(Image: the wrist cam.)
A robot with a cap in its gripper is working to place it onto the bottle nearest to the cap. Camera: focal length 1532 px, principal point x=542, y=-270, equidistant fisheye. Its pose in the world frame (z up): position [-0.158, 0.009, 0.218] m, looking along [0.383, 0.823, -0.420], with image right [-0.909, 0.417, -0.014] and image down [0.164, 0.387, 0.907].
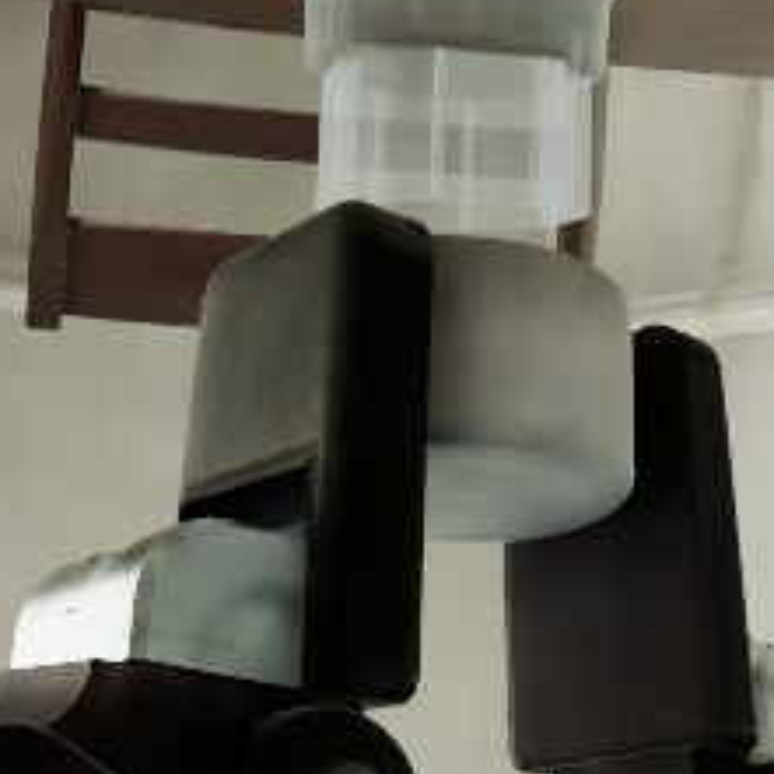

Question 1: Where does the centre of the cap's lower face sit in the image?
x=451, y=313
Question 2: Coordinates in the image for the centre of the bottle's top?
x=451, y=214
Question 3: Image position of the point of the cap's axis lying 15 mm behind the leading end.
x=448, y=479
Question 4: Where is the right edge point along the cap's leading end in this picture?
x=629, y=315
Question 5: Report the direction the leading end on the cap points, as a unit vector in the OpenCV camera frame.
[-0.01, -0.69, 0.72]
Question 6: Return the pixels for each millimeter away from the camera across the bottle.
1.3
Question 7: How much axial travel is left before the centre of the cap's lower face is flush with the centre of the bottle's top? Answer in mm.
9.3 mm
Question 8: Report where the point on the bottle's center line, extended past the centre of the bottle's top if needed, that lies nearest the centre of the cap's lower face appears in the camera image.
x=448, y=317
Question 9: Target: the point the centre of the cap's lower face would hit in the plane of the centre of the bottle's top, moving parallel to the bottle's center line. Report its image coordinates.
x=454, y=204
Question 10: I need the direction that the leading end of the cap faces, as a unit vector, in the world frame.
[0.18, 0.32, -0.93]
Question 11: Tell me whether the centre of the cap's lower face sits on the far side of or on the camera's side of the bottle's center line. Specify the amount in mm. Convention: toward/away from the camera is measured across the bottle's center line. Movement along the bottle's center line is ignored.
Can't tell exactly from this view: probably between 15.0 mm to the camera's side and 3.0 mm to the camera's side. I'd look again from closer, or from another side.
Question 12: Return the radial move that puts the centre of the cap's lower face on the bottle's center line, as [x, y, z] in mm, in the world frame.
[3.8, 6.5, 0.0]
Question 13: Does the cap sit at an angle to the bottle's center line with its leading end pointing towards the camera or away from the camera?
away
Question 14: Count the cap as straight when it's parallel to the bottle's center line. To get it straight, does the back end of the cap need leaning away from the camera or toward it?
Away from the camera
